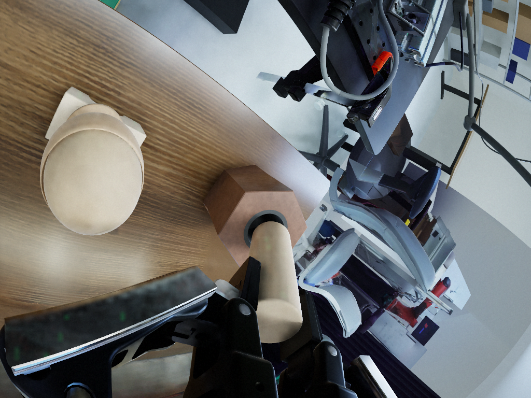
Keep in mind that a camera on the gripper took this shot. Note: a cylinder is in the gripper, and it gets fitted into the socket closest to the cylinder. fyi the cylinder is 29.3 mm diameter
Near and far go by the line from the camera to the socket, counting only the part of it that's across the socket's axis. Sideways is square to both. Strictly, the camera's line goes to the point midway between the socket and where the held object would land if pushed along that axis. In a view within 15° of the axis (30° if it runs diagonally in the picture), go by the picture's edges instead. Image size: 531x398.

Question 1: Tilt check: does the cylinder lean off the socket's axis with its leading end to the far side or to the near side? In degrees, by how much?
Far side, 17.5°
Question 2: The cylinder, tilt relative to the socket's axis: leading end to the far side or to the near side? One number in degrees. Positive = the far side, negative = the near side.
17.5
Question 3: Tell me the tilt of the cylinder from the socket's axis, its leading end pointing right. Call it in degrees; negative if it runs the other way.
15.7
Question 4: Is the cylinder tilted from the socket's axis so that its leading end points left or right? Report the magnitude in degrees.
Right, 15.7°
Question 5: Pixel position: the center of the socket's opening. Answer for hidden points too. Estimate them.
[266, 231]
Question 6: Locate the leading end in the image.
[271, 238]
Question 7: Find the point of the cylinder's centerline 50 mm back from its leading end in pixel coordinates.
[270, 274]
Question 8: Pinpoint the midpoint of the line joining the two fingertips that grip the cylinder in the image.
[270, 286]
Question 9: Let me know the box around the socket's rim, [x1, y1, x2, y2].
[247, 213, 283, 248]
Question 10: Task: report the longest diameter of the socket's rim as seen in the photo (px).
39 px
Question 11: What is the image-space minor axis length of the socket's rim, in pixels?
32 px
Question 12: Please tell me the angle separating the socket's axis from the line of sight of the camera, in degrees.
35.3°
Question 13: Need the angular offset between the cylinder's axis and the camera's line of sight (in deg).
25.2°
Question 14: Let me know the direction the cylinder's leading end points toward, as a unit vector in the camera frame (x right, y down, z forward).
[0.03, -0.27, 0.96]
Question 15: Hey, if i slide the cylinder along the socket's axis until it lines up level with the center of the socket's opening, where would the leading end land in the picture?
[266, 232]
